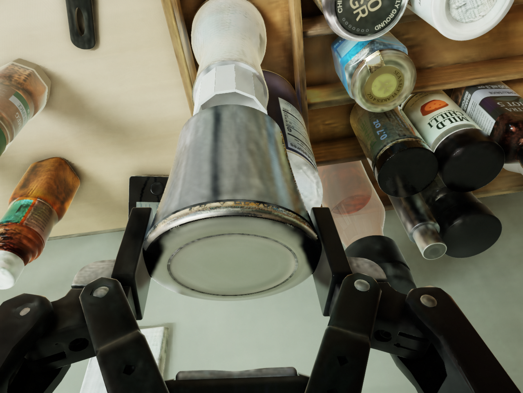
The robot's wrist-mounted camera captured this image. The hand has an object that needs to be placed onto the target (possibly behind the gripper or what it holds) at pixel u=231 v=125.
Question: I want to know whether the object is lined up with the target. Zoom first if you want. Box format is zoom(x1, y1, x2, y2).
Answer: zoom(70, 0, 390, 320)
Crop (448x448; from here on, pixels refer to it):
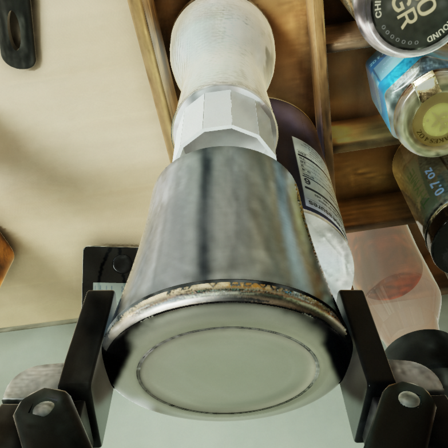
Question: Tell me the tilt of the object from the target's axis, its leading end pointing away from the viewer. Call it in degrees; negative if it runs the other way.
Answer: -14
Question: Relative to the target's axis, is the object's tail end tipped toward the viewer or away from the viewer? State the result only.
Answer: Away
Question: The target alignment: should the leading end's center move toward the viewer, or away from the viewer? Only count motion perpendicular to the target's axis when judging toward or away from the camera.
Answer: Away
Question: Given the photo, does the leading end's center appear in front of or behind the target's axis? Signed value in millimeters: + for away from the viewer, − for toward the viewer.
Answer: -11.1
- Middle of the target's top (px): (225, 175)
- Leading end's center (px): (226, 203)
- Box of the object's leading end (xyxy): [151, 145, 299, 251]
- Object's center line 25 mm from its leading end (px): (227, 263)
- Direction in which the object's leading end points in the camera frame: [-0.06, -0.79, 0.61]
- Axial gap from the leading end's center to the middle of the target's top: 39.3 mm
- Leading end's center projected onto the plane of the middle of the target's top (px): (225, 149)
